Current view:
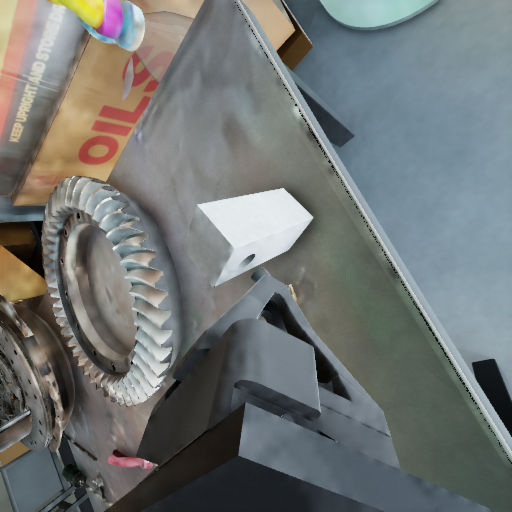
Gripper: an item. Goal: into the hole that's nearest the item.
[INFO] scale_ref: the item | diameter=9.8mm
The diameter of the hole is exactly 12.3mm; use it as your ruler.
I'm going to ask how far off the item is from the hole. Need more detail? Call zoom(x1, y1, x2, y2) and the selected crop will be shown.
zoom(200, 200, 300, 300)
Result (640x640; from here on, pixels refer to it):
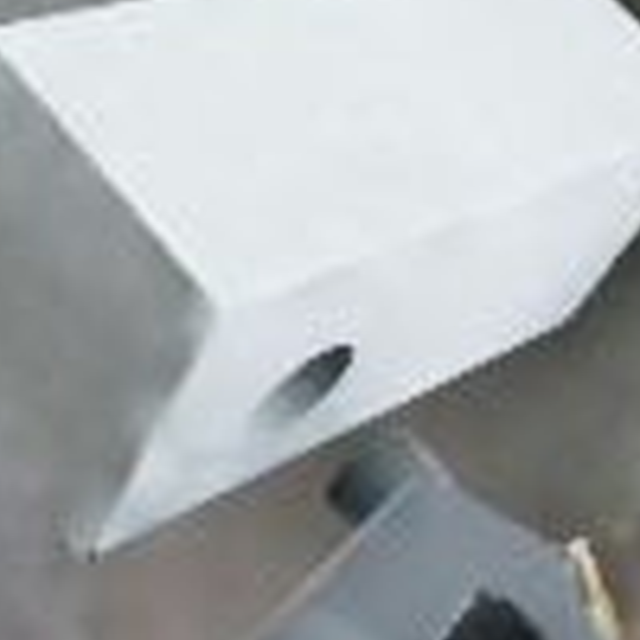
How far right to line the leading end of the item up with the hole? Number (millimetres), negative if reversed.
-0.4
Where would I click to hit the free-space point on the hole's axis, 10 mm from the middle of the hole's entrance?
(372, 479)
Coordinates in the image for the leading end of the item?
(363, 462)
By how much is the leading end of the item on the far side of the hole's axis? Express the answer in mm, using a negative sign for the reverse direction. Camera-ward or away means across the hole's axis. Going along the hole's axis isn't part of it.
9.9
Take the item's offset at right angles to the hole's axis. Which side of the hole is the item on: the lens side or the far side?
the far side
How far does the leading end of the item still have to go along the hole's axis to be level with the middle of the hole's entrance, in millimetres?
6.0 mm
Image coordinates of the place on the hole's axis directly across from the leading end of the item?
(342, 444)
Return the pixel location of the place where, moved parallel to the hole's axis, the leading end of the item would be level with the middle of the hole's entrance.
(322, 414)
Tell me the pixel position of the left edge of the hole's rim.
(244, 441)
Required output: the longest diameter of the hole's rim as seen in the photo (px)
143 px
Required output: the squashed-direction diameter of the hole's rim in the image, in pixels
42 px
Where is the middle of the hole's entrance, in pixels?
(299, 393)
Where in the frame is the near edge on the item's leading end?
(354, 451)
